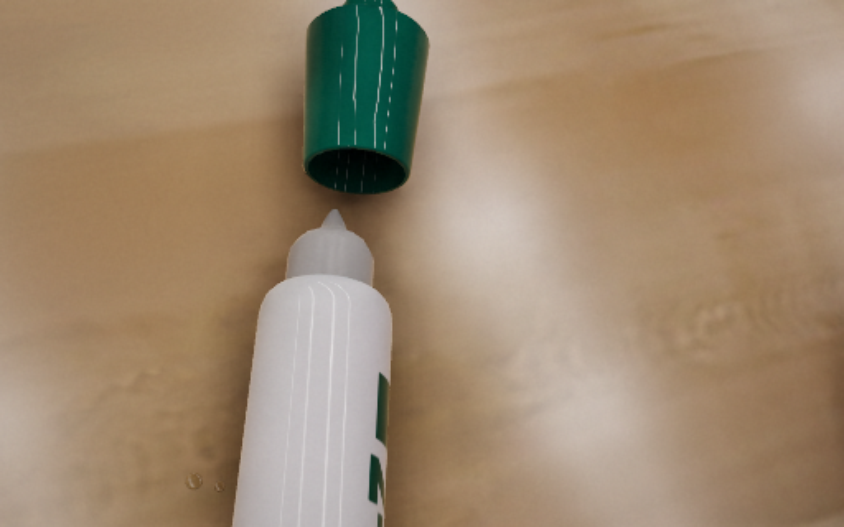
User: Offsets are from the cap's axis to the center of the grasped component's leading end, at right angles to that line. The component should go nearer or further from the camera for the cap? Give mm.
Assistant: Nearer, 3.9 mm.
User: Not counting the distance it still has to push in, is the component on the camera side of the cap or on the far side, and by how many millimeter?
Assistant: On the far side, 3.9 mm.
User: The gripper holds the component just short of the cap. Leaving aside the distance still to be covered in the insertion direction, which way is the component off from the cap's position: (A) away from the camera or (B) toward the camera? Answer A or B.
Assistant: A
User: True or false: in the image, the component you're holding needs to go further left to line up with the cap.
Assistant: False
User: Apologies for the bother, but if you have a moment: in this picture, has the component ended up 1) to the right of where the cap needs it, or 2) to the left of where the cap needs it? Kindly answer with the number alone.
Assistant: 2
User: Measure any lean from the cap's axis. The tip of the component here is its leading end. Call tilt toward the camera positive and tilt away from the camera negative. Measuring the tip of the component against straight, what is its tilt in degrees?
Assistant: -10°
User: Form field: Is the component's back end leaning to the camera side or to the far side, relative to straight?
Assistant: The back end leans 10° to the camera side.
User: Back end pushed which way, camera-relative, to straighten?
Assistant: Away from the camera.
